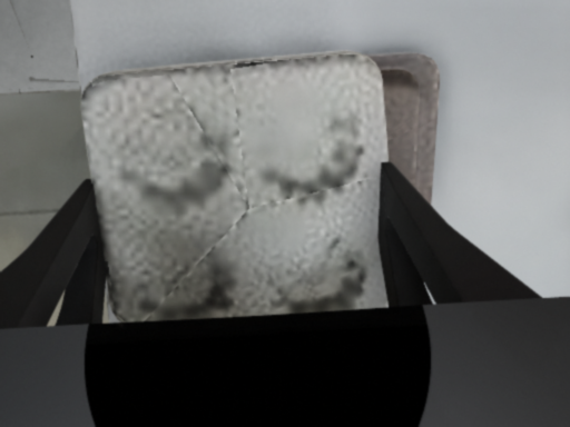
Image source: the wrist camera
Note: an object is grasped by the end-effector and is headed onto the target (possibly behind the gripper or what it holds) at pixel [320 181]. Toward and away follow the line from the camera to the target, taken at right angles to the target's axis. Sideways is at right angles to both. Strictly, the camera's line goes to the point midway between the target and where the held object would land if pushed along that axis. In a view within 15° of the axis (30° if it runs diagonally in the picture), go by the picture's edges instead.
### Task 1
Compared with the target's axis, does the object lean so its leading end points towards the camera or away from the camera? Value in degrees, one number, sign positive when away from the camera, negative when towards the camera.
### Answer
2

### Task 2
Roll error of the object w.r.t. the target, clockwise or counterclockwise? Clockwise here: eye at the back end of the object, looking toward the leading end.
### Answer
Counterclockwise

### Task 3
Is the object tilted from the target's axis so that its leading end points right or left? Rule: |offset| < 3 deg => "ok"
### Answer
Right

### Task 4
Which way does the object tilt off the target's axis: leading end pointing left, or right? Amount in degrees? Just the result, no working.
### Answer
Right, 4 deg

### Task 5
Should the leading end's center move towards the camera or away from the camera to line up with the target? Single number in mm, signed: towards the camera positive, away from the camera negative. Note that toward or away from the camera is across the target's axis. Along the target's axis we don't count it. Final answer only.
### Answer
-12

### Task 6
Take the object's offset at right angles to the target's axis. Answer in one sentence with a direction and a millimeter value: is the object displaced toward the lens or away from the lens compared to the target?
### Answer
It is displaced 12 mm toward the lens.
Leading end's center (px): [243, 200]
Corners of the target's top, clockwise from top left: [213, 76], [424, 70], [412, 269], [224, 284]
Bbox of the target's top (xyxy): [213, 70, 424, 284]
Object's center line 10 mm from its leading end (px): [243, 211]
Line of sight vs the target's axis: 20 deg
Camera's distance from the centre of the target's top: 18.3 cm
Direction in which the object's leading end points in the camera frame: [-0.07, -0.32, 0.95]
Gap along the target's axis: 18 mm
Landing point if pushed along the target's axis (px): [239, 182]
